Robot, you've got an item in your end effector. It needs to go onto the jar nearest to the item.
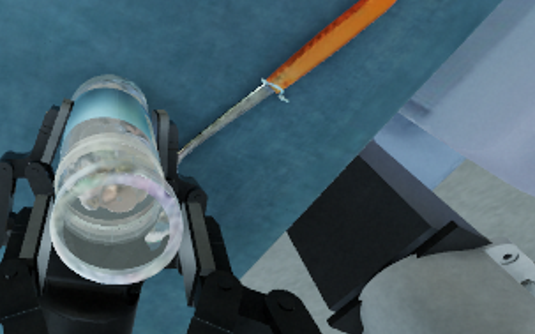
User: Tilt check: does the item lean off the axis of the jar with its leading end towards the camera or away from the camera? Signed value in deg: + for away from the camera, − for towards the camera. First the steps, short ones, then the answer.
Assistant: If it were straight, the item would be seen about 39° from end-on
It's seen about 31° from end-on
Its back end leans 39 - 31 = 8° towards the camera, so its leading end points away from the camera
Answer: 8
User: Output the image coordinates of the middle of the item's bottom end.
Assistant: [116, 218]
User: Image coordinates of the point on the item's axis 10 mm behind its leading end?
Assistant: [116, 231]
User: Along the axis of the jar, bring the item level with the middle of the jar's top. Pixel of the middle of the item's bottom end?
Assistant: [115, 198]
